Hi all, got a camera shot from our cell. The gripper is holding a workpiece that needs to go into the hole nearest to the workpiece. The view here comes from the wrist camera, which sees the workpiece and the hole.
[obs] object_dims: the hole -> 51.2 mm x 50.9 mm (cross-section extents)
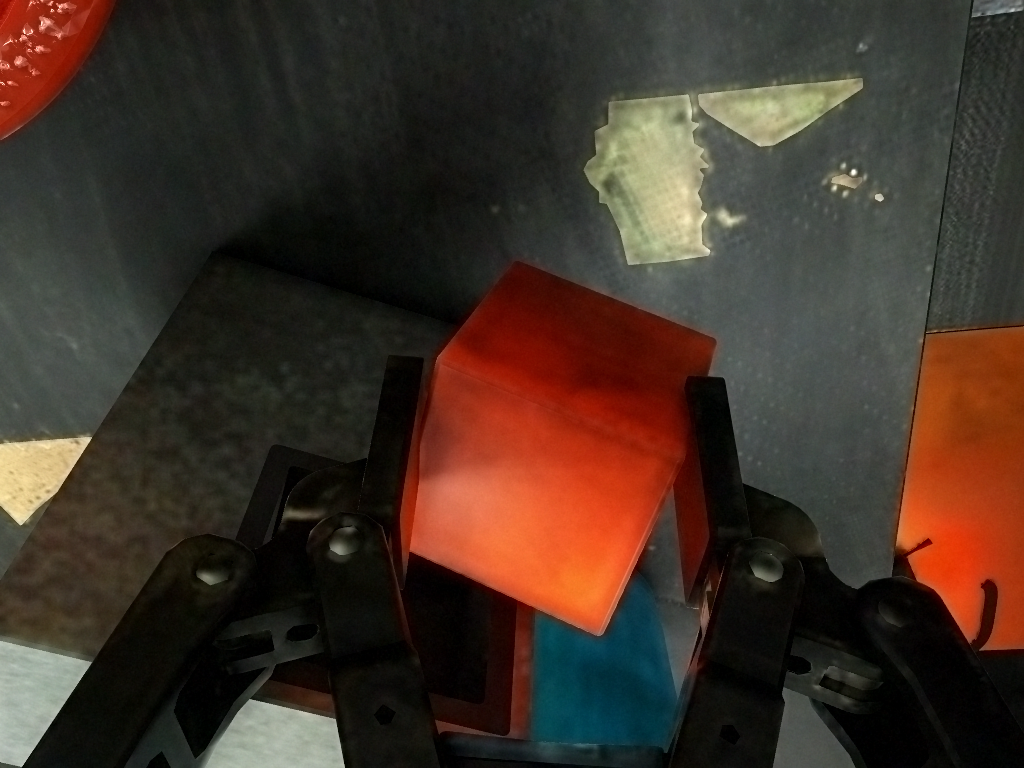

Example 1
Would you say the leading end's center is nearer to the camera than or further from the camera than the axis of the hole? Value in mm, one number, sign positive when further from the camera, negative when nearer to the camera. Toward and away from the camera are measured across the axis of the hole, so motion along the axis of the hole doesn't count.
17
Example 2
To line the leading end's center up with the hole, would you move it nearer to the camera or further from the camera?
Nearer
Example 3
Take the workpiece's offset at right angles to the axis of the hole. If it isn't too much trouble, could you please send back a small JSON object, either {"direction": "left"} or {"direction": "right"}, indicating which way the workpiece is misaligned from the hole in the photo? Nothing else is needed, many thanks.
{"direction": "right"}
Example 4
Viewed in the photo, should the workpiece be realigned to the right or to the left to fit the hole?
Left
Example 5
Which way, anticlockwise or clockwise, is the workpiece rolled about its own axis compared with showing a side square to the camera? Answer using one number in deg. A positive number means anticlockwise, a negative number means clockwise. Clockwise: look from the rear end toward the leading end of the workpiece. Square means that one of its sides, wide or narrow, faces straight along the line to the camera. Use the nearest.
-4
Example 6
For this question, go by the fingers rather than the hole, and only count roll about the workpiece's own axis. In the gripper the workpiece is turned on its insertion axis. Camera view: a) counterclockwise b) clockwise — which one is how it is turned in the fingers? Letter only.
b
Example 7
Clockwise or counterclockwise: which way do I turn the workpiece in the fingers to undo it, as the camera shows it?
counterclockwise
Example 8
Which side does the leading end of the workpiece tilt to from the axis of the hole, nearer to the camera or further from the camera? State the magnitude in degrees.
Nearer, 1 deg
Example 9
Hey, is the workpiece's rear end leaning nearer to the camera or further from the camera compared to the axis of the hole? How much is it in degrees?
Further, 1 deg
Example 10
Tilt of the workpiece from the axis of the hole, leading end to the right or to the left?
Right
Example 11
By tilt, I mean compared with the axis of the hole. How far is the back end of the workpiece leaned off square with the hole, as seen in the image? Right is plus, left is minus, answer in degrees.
-4°
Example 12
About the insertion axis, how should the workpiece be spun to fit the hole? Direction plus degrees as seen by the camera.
CCW 16°
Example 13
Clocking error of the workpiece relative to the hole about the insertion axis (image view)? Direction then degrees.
CW 16 deg
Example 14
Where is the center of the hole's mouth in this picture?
[379, 575]
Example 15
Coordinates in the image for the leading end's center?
[526, 522]
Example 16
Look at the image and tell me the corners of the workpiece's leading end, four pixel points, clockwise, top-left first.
[467, 426], [645, 502], [600, 640], [387, 545]
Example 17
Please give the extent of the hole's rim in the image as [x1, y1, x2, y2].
[225, 464, 499, 705]
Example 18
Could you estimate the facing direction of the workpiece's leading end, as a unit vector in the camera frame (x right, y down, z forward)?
[-0.26, 0.79, 0.56]
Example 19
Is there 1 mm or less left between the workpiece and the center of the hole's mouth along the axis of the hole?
No
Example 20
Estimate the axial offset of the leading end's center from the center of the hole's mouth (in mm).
15 mm
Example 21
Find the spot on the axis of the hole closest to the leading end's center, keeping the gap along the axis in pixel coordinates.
[396, 528]
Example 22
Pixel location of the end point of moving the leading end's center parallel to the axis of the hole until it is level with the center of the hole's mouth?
[505, 565]
